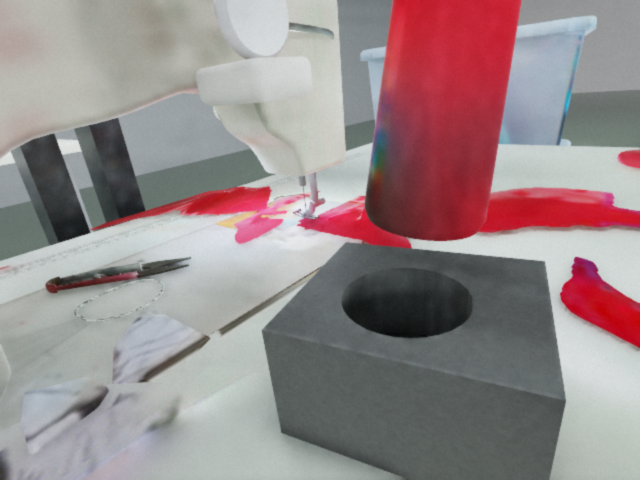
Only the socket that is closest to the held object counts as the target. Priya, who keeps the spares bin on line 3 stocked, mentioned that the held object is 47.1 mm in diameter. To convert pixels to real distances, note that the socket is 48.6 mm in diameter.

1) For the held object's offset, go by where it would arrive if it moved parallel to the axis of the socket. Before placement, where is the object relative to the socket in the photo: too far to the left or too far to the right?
It's too far to the right.

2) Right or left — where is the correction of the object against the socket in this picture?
Left

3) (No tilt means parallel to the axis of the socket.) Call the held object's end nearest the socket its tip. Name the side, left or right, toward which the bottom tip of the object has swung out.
left

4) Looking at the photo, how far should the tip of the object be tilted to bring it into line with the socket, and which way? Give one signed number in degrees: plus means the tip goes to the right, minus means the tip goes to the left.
7°

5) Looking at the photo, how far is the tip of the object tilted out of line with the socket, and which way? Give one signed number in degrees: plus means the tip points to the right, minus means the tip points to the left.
-7°

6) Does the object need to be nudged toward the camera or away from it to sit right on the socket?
Toward it

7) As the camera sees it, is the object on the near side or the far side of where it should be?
the far side
